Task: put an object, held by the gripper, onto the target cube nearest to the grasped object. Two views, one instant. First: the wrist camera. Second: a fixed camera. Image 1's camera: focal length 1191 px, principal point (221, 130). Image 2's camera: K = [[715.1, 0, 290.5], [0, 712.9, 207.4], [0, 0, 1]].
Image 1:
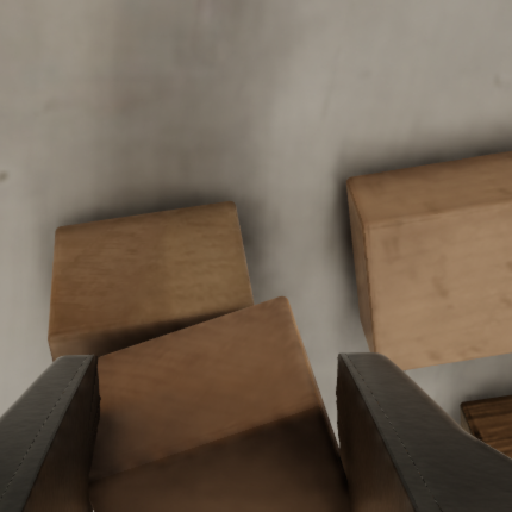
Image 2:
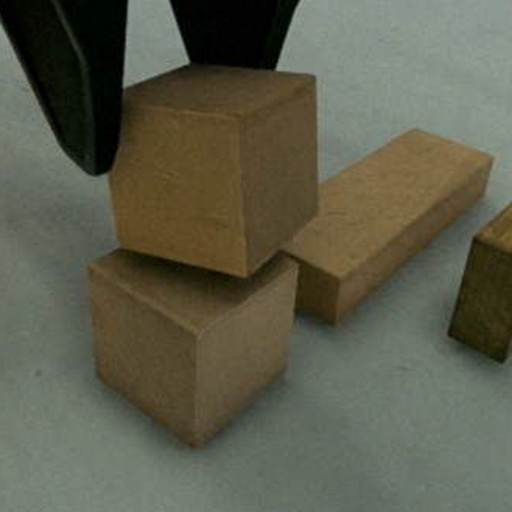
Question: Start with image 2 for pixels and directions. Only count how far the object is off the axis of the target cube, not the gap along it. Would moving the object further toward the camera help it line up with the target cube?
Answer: Yes
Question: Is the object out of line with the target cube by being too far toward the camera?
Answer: No
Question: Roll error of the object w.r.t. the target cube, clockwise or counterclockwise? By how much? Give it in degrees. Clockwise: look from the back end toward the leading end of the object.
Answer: counterclockwise, 10°
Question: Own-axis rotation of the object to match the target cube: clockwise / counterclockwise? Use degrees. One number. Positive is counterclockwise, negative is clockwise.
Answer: -10
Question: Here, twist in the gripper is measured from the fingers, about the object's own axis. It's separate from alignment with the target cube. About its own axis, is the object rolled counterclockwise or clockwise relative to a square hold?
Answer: counterclockwise
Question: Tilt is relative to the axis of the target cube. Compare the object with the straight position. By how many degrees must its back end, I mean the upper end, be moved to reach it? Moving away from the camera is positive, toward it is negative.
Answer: -7°
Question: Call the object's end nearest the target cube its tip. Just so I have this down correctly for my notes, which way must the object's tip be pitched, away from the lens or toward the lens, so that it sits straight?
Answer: Away
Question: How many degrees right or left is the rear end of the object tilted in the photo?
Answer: 6° left.
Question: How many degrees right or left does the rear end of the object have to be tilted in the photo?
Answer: 6° right.
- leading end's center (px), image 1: (218, 412)
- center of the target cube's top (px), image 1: (165, 403)
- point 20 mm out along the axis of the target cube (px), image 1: (172, 503)
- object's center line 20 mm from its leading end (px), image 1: (231, 494)
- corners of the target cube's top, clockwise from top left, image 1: (44, 338), (256, 306), (277, 463), (82, 493)
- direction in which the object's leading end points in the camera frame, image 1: [-0.09, -0.31, 0.95]
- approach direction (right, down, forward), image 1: [-0.08, -0.46, 0.88]
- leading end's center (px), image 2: (222, 231)
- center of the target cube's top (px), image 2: (195, 262)
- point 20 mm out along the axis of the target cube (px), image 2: (197, 173)
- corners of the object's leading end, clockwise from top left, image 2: (115, 248), (201, 193), (320, 215), (248, 280)
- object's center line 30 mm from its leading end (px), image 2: (210, 85)
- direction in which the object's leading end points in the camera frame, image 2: [0.03, 0.91, 0.41]
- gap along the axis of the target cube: 3.8 mm
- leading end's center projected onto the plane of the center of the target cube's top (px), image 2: (221, 246)
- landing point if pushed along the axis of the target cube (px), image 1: (216, 394)
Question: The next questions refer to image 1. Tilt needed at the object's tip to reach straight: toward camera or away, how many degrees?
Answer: Toward, 10°
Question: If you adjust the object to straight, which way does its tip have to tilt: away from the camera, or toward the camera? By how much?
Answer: Toward the camera, 10 degrees
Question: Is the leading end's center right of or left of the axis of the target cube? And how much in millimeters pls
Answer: right, 7.5 mm
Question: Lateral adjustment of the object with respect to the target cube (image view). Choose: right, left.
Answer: Left
